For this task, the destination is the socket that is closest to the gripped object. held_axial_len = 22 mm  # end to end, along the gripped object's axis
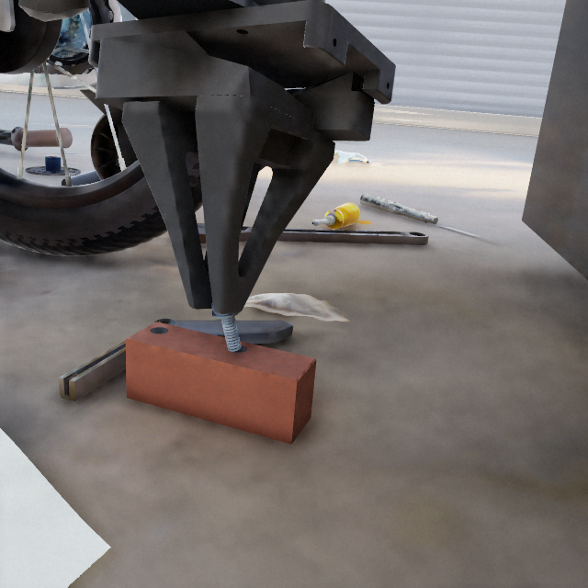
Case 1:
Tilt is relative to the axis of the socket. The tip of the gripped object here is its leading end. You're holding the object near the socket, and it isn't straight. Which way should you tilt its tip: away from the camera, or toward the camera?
toward
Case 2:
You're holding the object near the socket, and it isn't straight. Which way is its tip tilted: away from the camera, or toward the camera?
away
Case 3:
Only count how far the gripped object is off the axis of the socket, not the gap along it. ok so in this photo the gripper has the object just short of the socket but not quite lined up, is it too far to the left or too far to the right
too far to the left
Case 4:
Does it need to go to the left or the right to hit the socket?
right
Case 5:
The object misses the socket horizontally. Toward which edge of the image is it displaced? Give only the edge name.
left
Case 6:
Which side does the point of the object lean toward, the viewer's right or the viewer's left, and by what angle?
The viewer's right, 13°
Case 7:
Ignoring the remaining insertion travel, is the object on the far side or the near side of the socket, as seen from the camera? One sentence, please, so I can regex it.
It is on the near side.
